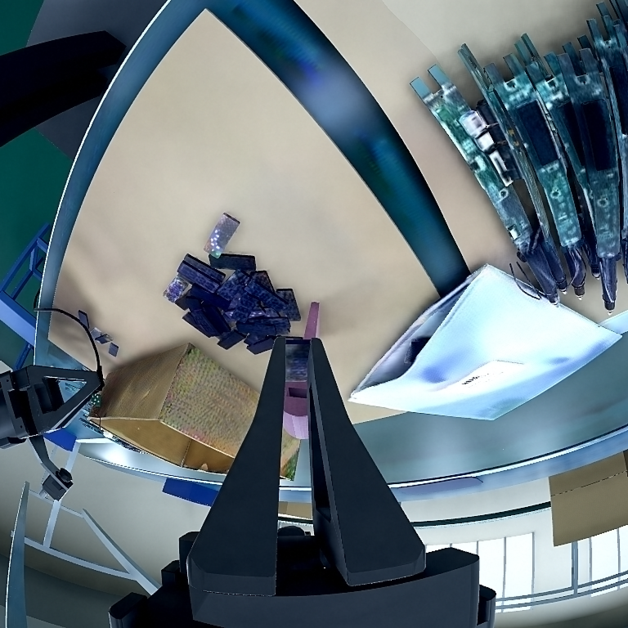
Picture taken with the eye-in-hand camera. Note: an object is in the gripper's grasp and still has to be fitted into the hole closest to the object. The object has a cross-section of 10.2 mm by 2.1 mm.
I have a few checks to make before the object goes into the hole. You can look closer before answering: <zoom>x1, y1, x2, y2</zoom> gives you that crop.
<zoom>240, 310, 370, 440</zoom>
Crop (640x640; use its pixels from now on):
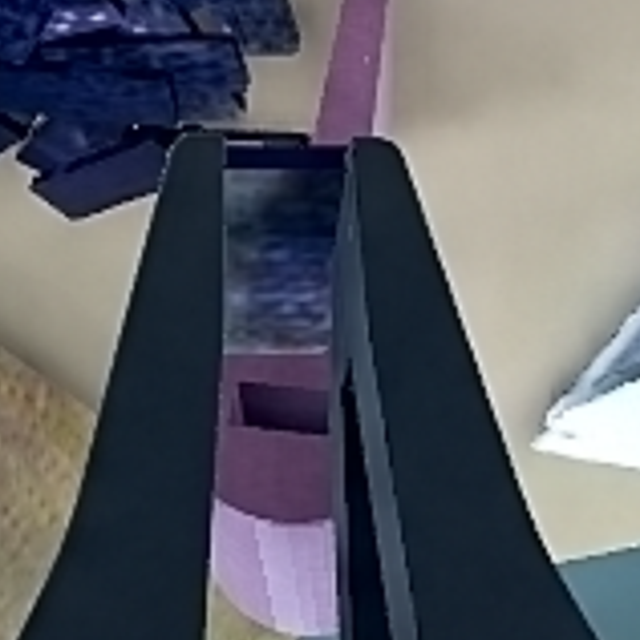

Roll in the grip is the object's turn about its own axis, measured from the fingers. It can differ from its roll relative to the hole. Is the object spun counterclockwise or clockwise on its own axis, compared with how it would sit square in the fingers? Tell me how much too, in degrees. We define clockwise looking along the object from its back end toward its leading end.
Counterclockwise, 2°

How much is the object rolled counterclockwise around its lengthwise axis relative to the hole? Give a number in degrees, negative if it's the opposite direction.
12

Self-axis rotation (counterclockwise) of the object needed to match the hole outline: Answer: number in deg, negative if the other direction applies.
-12

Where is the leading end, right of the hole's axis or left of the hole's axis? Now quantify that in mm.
Left, 2 mm

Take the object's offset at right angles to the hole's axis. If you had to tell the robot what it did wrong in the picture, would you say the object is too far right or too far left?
I'd say it's too far left.

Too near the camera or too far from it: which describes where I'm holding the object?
Too near the camera.

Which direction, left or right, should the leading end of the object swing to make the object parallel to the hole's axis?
Right

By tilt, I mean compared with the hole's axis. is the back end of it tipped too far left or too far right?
right
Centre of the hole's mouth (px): (297, 409)
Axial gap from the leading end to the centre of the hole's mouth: 22 mm
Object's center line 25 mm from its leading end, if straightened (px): (244, 177)
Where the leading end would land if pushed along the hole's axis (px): (282, 450)
